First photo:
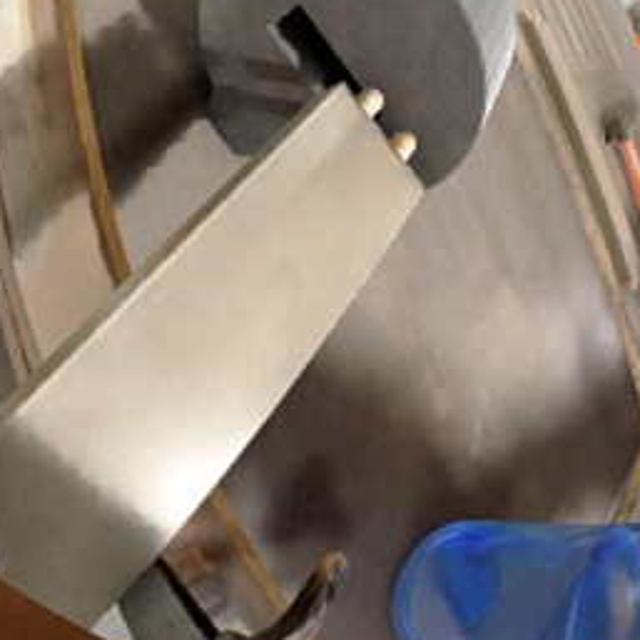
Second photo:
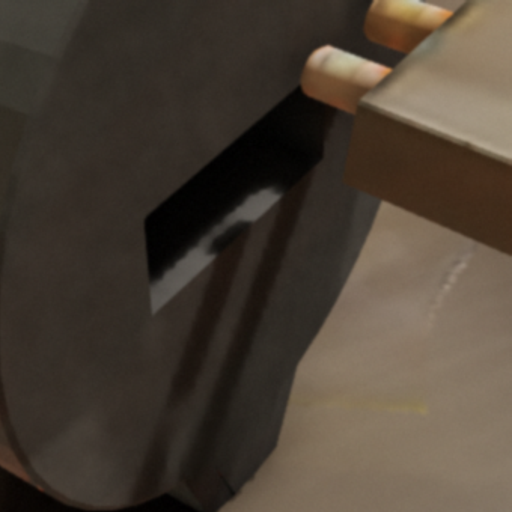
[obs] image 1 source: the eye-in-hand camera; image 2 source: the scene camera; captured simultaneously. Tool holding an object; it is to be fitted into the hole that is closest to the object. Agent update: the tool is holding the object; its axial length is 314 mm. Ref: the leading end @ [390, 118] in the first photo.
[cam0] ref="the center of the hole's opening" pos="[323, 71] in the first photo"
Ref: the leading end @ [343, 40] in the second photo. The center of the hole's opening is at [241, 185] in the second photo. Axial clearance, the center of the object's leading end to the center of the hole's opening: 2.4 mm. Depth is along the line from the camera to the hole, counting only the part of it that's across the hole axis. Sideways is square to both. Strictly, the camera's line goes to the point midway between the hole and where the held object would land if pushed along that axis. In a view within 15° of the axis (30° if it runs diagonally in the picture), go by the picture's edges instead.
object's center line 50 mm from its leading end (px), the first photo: [311, 215]
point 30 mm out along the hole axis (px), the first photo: [278, 114]
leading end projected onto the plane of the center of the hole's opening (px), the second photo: [330, 37]
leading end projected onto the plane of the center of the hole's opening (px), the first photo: [393, 114]

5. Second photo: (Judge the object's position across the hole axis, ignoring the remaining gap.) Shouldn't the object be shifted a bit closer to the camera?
Yes

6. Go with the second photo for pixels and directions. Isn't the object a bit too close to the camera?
No

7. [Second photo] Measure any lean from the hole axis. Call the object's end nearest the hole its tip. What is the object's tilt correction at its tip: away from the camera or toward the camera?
The tip needs 4.8° away from the camera.

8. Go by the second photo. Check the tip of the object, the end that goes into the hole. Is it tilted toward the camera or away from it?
Toward the camera

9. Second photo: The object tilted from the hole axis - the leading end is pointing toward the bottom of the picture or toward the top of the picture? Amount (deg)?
up, 5.2°

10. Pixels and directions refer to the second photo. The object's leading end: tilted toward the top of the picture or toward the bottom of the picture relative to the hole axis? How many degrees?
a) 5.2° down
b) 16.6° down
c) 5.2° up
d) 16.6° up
c

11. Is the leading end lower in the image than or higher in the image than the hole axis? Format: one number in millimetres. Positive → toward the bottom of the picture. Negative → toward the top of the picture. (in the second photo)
-27.0

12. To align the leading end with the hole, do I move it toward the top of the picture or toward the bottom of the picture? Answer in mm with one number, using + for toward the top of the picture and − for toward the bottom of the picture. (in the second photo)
-27.0

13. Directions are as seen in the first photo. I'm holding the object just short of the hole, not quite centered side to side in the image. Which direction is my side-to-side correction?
Leftward.

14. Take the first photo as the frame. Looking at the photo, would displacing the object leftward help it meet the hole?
Yes
